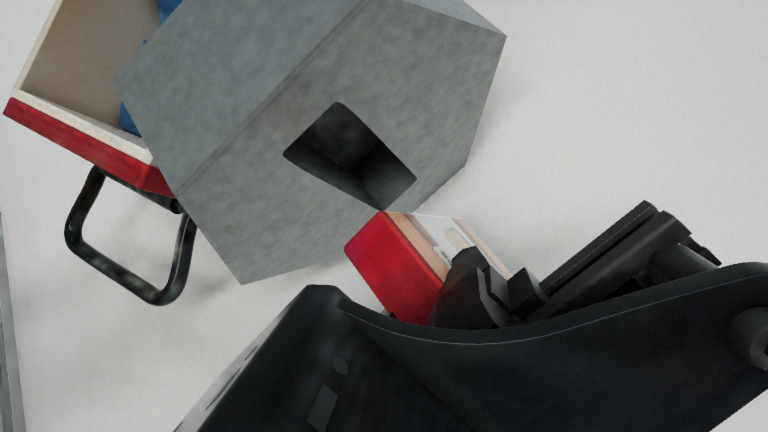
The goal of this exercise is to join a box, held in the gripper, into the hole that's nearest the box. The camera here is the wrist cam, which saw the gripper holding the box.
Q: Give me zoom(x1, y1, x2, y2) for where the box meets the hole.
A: zoom(200, 0, 520, 320)
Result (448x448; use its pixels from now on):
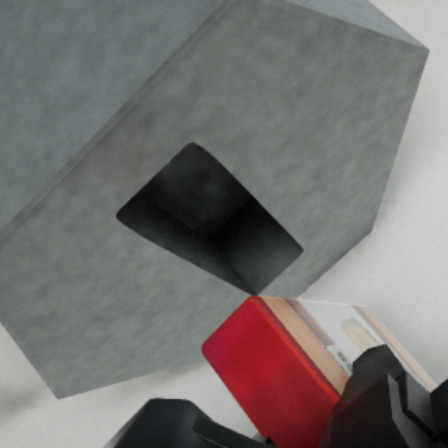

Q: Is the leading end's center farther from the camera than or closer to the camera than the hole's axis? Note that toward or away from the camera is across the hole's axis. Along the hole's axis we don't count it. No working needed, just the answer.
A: farther

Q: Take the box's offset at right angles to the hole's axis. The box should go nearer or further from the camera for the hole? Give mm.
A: Nearer, 8.3 mm.

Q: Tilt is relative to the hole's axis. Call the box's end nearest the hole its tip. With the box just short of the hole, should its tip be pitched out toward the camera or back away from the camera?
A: Back away from the camera

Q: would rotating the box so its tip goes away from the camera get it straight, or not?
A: yes

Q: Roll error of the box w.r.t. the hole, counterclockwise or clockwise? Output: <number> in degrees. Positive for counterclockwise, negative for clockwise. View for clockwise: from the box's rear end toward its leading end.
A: 10.6

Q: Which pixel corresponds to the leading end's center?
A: (298, 320)

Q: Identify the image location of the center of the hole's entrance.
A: (232, 238)

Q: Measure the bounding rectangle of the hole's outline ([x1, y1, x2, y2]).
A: [109, 136, 307, 297]

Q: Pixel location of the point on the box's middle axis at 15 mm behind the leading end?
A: (336, 366)

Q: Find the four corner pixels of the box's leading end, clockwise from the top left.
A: (250, 289), (365, 303), (326, 339), (194, 347)

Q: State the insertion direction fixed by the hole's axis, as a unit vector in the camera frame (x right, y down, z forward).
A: [-0.58, -0.72, 0.37]

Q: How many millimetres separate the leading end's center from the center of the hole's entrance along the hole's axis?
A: 25.6 mm
